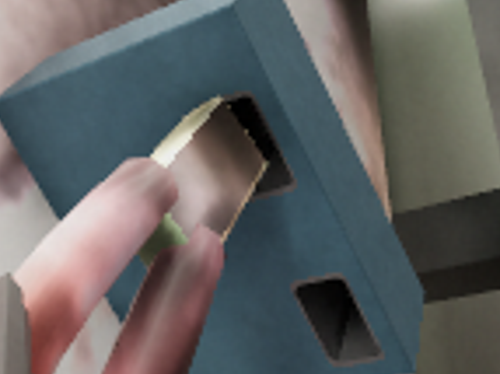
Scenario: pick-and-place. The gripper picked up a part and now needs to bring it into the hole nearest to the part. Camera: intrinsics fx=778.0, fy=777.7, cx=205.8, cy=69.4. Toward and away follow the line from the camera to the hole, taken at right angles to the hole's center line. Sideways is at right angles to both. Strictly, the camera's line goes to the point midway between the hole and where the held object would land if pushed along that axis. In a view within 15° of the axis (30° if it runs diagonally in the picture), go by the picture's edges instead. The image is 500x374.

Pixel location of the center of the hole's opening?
(247, 147)
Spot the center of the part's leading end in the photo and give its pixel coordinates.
(226, 135)
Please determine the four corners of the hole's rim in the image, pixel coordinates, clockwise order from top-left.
(199, 111), (249, 94), (295, 183), (244, 197)
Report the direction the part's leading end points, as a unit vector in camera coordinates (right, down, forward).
[0.26, -0.37, 0.89]
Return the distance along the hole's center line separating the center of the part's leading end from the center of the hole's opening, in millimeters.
0.7 mm
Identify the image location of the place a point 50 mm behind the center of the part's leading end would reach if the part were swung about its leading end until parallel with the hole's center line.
(153, 251)
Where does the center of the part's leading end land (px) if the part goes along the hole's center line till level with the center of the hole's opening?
(227, 133)
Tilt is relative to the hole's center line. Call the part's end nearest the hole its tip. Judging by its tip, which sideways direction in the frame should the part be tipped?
Right
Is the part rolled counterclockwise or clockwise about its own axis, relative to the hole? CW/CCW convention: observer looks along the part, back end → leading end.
counterclockwise
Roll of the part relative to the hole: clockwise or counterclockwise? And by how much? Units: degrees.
counterclockwise, 11°
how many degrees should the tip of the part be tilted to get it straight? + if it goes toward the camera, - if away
+3°
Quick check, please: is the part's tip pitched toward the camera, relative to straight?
No
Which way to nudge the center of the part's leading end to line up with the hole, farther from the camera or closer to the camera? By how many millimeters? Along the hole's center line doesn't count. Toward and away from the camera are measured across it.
farther, 0.5 mm
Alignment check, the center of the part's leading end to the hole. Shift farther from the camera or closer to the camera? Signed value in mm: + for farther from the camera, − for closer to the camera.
+0.5
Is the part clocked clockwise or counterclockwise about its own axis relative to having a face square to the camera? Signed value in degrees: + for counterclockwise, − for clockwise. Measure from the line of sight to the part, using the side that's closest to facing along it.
-28
